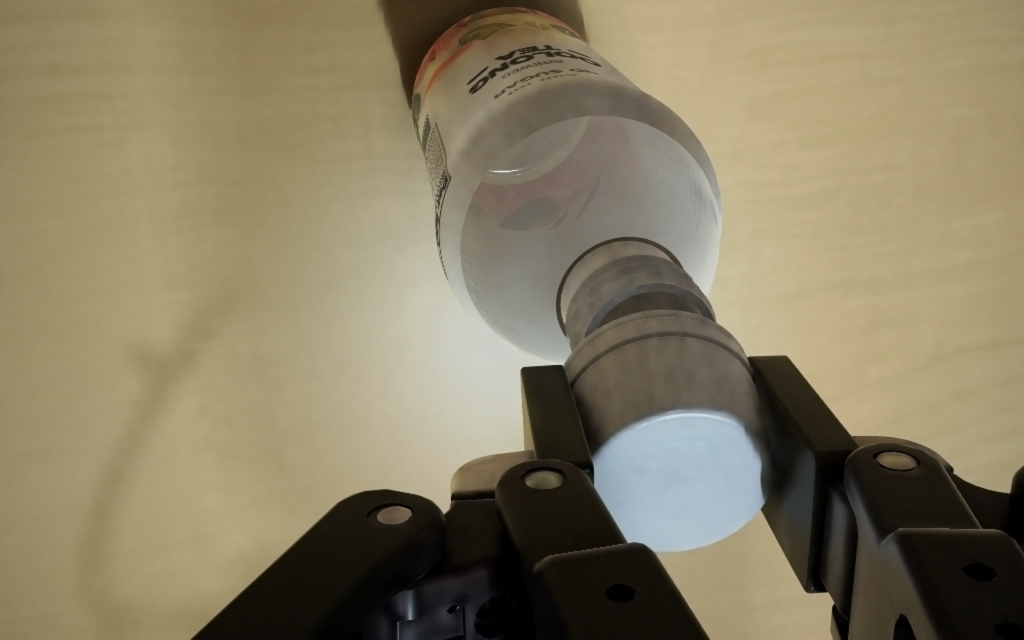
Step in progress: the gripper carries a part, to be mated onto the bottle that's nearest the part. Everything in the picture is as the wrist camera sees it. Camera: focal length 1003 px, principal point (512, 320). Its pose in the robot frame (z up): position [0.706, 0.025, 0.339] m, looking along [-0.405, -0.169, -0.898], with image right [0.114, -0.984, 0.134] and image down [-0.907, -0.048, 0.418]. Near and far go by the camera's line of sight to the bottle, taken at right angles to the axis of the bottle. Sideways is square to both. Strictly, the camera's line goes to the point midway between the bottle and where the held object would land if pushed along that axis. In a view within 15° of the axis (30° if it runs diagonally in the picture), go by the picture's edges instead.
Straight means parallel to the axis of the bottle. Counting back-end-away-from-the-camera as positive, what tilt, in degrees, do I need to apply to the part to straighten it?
-6 degrees
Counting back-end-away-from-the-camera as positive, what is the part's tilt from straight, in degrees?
6 degrees
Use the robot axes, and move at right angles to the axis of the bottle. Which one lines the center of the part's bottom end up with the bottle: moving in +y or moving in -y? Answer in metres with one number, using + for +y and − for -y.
-0.0030
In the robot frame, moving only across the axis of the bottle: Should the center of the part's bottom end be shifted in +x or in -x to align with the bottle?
+x
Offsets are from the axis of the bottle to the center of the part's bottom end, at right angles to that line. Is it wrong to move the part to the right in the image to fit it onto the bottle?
No
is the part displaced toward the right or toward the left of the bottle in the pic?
toward the left
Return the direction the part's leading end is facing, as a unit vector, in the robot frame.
[0.16, -0.06, -0.98]
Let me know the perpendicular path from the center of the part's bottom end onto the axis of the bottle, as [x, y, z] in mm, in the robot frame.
[1.3, -3.0, 0.0]
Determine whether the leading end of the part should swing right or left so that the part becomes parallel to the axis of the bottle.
left
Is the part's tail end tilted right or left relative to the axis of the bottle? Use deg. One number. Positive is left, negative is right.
8
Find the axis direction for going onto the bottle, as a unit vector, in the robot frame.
[0.00, 0.00, -1.00]
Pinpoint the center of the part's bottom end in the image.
(652, 389)
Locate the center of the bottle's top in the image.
(650, 347)
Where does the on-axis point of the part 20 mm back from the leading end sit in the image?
(675, 471)
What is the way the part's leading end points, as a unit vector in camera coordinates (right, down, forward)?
[-0.05, -0.56, 0.83]
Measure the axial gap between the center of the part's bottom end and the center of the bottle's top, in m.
0.0139 m
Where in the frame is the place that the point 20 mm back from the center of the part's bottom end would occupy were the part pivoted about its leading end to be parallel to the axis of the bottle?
(687, 454)
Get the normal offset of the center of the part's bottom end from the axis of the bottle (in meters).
0.0033 m
